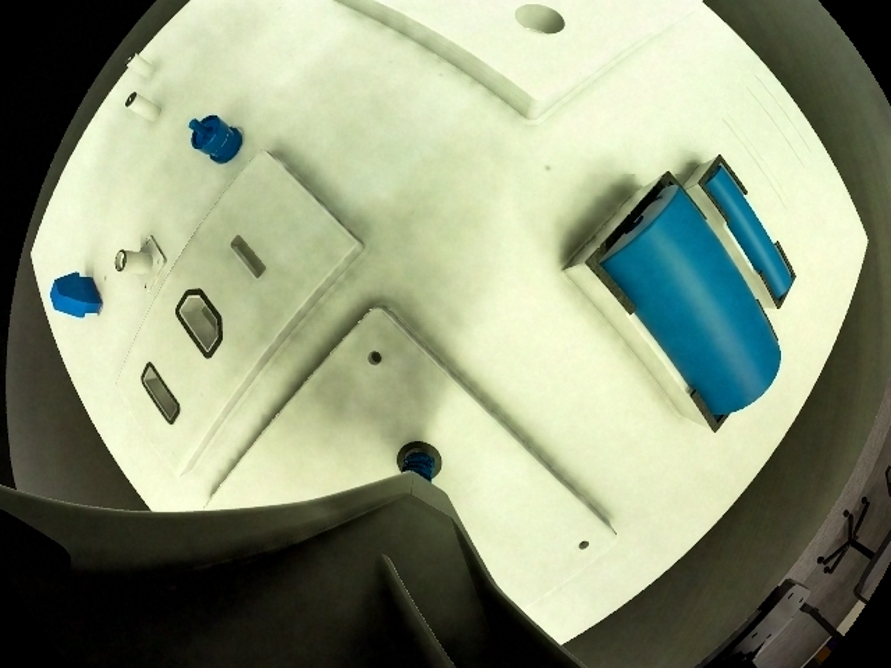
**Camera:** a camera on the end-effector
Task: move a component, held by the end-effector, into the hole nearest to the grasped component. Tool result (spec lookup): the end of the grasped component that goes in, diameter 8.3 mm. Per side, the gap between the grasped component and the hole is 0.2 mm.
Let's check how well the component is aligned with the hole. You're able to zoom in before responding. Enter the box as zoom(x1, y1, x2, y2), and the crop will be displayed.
zoom(350, 380, 490, 520)
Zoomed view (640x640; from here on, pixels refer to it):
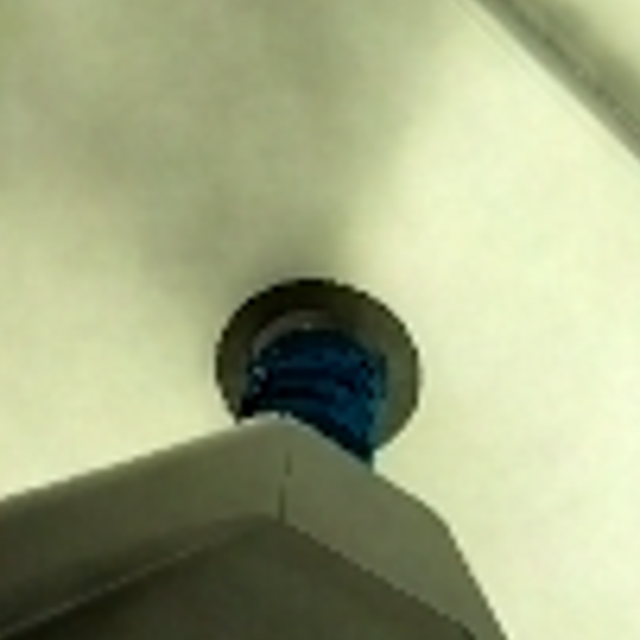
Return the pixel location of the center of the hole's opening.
(317, 374)
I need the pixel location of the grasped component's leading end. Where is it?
(316, 383)
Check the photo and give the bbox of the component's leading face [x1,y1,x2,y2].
[250, 325, 383, 439]
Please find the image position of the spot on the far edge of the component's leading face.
(302, 437)
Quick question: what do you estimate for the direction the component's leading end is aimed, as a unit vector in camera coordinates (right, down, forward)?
[0.04, -0.13, 0.99]
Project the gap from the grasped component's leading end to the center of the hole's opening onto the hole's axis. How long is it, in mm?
1 mm
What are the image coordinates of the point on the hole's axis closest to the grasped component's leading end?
(315, 383)
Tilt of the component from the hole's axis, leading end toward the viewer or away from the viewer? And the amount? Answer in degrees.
toward, 3 degrees
